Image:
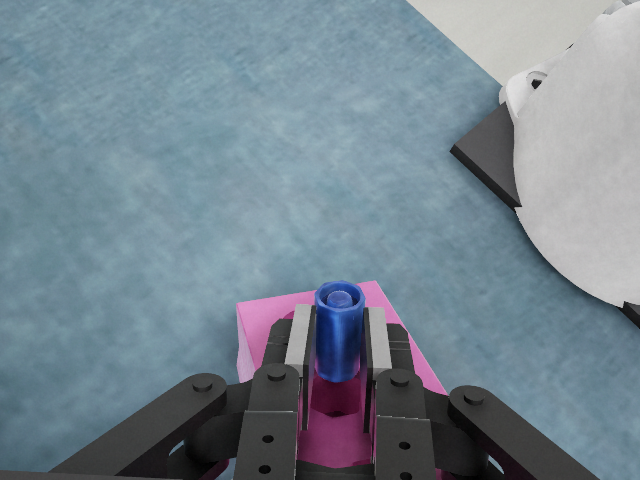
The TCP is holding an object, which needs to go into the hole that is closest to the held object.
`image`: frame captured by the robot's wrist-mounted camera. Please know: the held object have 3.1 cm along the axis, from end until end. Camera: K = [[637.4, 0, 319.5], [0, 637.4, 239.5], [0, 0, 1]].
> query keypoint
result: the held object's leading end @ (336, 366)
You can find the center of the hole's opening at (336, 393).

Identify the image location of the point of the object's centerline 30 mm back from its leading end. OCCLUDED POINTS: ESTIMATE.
(339, 297)

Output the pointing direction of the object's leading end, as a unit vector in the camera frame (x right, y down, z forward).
[-0.02, 0.84, 0.54]

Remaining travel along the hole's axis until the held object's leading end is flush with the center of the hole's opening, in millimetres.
1.4 mm

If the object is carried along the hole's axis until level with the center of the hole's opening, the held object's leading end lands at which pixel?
(336, 369)

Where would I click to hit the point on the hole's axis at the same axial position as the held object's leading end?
(336, 390)

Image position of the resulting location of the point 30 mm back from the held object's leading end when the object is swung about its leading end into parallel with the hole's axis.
(338, 296)

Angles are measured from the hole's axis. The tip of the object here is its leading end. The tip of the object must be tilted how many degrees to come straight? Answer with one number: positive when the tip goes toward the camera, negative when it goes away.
+1.7°

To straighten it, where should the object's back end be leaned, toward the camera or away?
It should be leaned away from the camera.

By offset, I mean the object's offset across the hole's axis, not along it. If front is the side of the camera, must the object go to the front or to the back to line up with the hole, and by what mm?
To the front, 11.5 mm.

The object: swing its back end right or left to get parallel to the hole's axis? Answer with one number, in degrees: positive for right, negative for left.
-0.6

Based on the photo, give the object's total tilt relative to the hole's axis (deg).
1.8°
